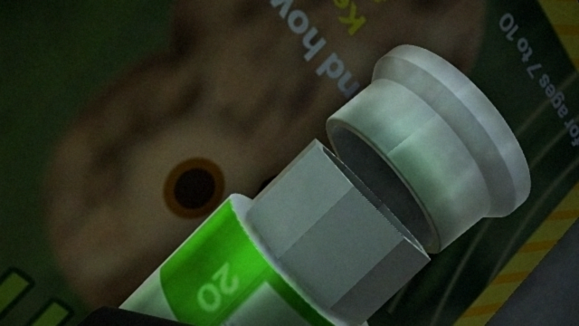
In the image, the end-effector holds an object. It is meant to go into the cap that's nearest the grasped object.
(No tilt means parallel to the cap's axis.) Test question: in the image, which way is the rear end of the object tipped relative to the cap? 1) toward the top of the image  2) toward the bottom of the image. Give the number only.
2

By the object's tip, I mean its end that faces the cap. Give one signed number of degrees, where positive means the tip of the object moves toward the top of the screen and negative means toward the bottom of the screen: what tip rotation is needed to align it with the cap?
-5.2

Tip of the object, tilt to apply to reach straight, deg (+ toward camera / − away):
-16.5°

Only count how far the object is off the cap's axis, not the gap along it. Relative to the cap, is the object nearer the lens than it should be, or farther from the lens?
Nearer
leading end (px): (371, 196)
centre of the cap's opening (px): (380, 186)
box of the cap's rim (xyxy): [332, 125, 433, 246]
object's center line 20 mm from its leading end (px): (272, 292)
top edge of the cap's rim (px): (332, 128)
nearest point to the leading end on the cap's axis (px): (352, 209)
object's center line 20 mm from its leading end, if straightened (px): (260, 286)
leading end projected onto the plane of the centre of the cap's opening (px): (403, 170)
